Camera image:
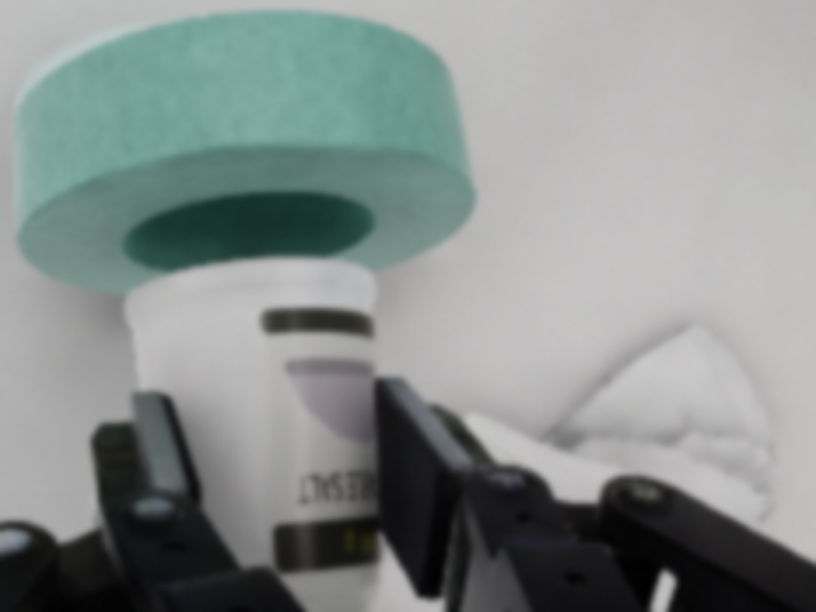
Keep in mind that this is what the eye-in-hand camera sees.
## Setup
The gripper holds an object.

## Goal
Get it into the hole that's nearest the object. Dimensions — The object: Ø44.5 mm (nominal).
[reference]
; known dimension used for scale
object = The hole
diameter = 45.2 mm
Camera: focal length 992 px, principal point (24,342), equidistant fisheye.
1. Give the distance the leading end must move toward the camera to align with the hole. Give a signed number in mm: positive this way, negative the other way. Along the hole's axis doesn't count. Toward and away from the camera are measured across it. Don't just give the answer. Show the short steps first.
Leading end at (249,287), hole at (248,238)
Gap along the axis ≈ 8.3 mm
Pushed straight in, it lands at (244,242)
Its miss has a component of 4.2 px away from the camera
Scale that way ≈ 1.72 px/mm
Offset = 4.2 / 1.72 = 2.4 mm
Answer: 2.4
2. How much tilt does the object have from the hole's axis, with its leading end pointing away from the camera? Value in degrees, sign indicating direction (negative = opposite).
-2
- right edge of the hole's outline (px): (375,225)
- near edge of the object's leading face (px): (245,256)
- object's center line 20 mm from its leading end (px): (258,401)
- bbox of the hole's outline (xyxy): [121, 191, 375, 274]
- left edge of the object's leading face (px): (125,298)
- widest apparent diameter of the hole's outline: 255 px
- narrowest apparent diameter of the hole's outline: 79 px
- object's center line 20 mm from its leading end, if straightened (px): (260,400)
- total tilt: 3 deg
